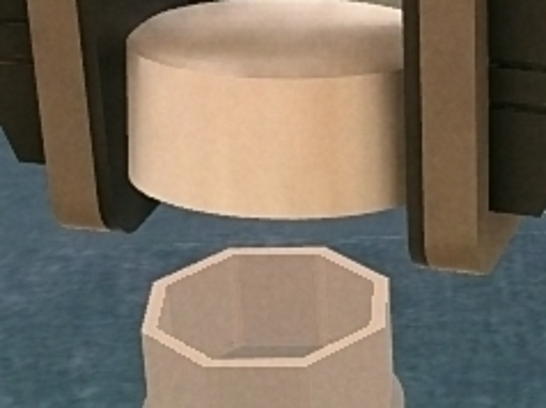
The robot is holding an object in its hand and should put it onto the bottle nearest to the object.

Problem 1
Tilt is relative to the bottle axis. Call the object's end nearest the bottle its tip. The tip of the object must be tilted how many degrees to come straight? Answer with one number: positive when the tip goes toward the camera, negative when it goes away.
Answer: -10°
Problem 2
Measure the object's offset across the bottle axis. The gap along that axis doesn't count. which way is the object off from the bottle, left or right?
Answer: right
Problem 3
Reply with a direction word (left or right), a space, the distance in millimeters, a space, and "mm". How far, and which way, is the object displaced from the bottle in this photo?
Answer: right 2.9 mm
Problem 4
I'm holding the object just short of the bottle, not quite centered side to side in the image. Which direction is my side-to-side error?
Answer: Rightward.
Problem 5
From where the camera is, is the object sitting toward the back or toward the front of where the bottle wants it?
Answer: back
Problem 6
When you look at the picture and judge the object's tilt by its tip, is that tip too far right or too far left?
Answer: The tip is too far left.
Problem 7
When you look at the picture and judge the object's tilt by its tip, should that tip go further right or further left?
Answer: The tip should go further right.
